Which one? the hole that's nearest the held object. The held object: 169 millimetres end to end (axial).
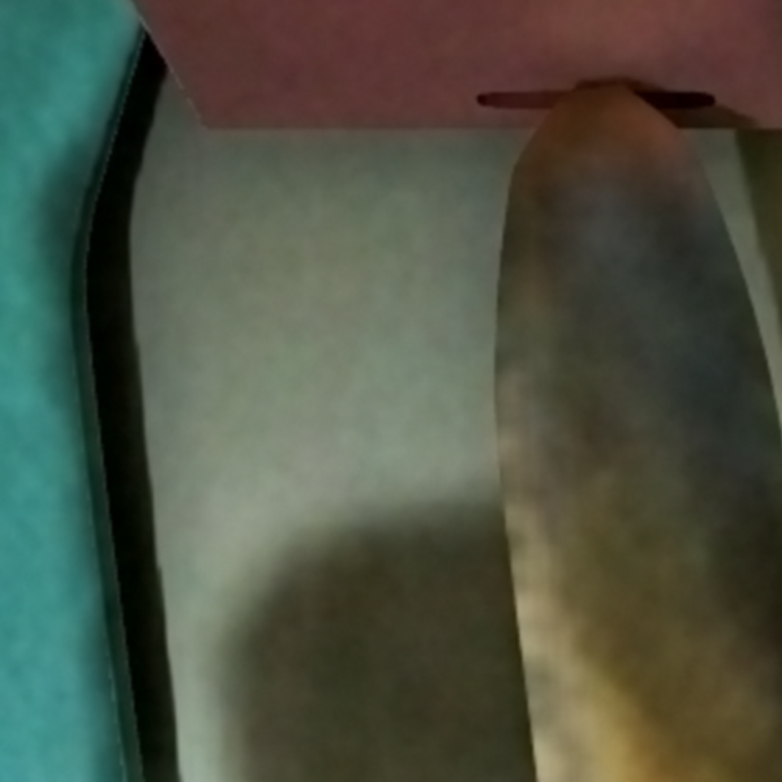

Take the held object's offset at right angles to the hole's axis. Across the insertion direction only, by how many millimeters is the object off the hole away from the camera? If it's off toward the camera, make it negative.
-3.1 mm
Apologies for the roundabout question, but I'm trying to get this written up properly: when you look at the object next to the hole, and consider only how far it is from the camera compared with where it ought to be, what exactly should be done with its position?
Move it farther from the camera
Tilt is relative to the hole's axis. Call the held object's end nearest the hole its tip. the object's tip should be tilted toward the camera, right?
no
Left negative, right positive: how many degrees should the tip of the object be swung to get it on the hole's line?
11°
